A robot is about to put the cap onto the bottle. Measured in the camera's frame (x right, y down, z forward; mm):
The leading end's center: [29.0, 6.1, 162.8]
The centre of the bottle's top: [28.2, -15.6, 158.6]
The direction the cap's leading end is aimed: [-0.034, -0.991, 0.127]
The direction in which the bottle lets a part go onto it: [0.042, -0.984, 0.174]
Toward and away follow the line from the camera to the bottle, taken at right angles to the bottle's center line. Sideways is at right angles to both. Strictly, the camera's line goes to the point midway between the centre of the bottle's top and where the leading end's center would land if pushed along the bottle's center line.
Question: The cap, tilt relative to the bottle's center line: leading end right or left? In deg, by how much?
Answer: left, 4°

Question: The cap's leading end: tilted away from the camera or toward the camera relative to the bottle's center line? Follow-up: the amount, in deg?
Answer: toward, 3°

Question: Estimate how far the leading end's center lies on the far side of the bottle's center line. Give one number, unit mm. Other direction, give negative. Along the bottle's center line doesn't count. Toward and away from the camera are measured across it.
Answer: +8.1
